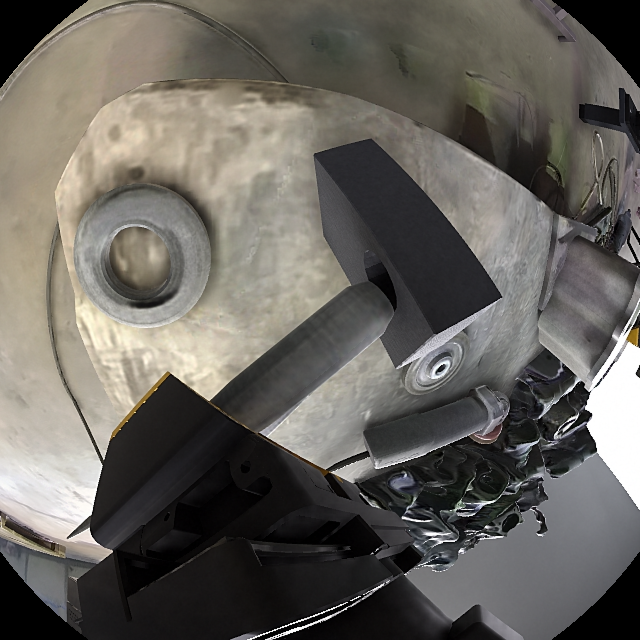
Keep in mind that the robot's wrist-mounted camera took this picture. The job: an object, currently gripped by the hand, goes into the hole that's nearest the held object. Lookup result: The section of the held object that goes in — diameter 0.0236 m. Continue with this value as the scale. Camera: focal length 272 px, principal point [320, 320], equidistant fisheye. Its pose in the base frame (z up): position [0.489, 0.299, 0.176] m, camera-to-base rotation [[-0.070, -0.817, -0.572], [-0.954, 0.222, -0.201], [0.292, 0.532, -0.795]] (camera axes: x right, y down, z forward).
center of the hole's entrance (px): [379, 281]
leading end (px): [379, 298]
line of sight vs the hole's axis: 71.7°
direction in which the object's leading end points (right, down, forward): [0.77, -0.63, 0.08]
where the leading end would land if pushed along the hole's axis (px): [389, 293]
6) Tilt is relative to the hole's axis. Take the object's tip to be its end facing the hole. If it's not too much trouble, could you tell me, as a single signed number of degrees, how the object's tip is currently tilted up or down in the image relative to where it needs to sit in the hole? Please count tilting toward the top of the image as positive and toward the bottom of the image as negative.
+15.1°
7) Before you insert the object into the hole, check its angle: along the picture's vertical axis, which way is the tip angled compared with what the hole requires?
Up
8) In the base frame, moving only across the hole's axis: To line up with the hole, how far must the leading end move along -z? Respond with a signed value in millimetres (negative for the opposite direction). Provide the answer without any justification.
+8
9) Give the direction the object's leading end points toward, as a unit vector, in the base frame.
[0.42, -0.89, -0.17]
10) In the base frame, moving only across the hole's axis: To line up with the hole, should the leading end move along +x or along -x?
+x
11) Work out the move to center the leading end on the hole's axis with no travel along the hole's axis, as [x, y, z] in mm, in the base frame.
[1.5, 0.4, -8.4]
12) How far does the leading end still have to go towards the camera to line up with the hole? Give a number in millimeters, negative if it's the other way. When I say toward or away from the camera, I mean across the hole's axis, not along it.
-6
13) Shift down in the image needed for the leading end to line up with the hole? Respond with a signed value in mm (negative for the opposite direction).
-6
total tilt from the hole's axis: 15.1°
